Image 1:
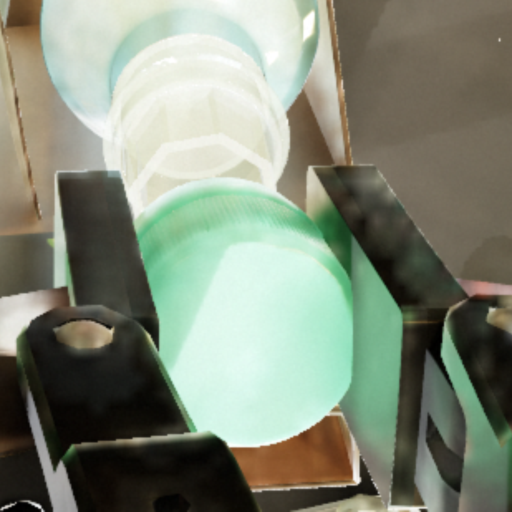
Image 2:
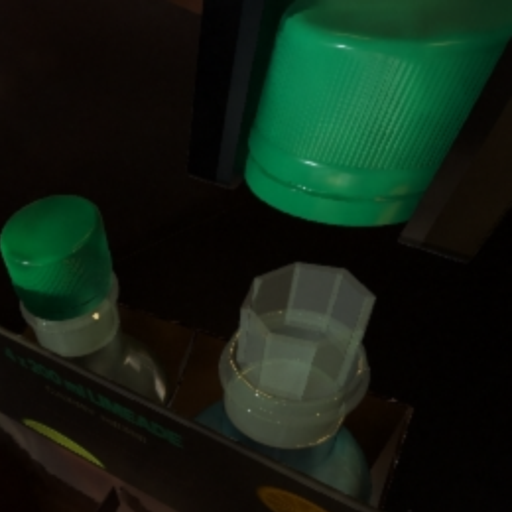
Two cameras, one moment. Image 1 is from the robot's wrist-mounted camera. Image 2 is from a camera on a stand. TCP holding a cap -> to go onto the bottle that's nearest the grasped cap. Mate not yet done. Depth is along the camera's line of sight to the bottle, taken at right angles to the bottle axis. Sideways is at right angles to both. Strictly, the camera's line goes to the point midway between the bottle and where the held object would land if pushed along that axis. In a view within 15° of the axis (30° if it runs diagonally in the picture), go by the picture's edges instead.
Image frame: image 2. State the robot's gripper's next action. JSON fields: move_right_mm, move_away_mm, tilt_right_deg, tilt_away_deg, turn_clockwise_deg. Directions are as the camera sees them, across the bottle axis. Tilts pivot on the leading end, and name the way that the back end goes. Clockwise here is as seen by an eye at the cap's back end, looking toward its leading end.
{"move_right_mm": -0.5, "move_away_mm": -1.9, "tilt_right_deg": -7, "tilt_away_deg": -8, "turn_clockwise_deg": 0}
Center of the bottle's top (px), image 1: (204, 202)
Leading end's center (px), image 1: (218, 277)
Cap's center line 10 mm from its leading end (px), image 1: (232, 309)
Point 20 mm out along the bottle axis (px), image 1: (216, 277)
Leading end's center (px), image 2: (340, 175)
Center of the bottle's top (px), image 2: (305, 302)
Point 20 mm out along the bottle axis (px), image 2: (328, 206)
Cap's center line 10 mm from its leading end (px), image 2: (371, 98)
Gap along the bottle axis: 23.7 mm
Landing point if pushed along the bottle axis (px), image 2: (311, 295)
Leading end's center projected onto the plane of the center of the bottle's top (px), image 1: (204, 189)

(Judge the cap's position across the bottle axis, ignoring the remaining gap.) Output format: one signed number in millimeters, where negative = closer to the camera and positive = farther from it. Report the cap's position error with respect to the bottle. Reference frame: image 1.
-1.9

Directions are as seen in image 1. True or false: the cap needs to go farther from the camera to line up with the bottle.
True

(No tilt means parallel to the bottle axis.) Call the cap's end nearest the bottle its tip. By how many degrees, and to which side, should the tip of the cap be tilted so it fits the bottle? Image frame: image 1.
6° to the right

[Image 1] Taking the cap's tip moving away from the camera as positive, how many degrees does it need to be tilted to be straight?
-9°

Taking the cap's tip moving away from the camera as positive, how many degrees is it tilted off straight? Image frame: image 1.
9°
